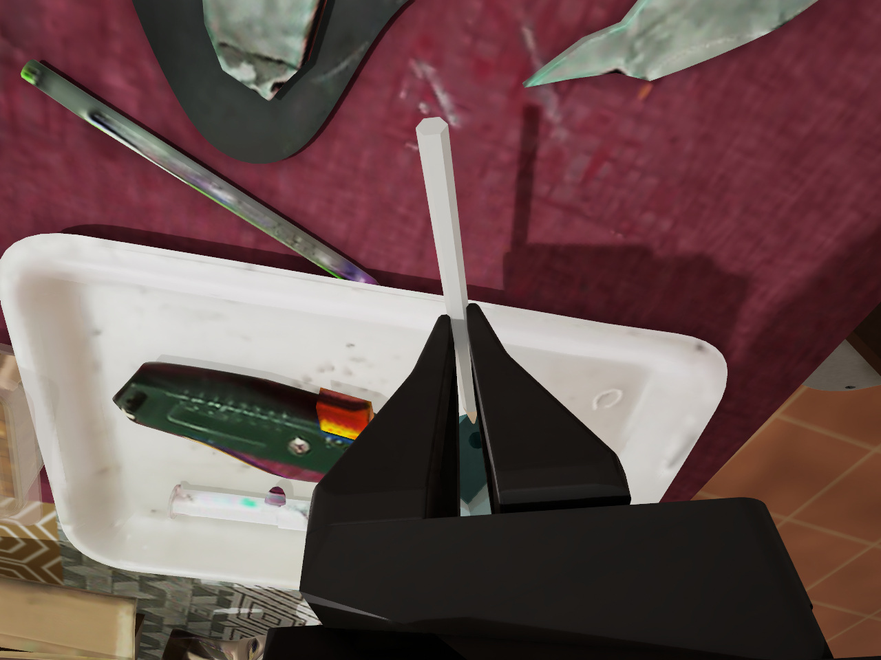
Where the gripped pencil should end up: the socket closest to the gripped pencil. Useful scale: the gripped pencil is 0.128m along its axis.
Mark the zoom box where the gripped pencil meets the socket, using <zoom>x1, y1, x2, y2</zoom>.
<zoom>410, 380, 510, 480</zoom>
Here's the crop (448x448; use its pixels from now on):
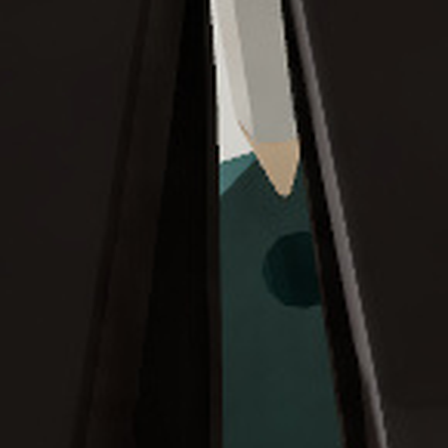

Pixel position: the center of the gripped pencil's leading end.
[284, 189]

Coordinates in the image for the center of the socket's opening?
[303, 269]

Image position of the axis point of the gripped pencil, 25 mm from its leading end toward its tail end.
[263, 43]

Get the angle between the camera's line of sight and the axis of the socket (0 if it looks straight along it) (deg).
24°

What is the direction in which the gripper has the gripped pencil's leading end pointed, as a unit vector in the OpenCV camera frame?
[0.11, 0.57, 0.81]

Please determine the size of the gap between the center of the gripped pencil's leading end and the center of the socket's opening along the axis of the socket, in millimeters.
2.5 mm

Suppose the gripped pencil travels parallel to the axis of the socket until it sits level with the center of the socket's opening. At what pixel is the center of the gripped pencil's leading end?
[286, 202]

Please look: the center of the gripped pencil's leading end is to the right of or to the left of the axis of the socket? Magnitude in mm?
left, 0.5 mm

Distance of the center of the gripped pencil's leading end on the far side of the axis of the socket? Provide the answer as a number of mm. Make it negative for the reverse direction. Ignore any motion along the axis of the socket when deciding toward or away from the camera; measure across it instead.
6.2
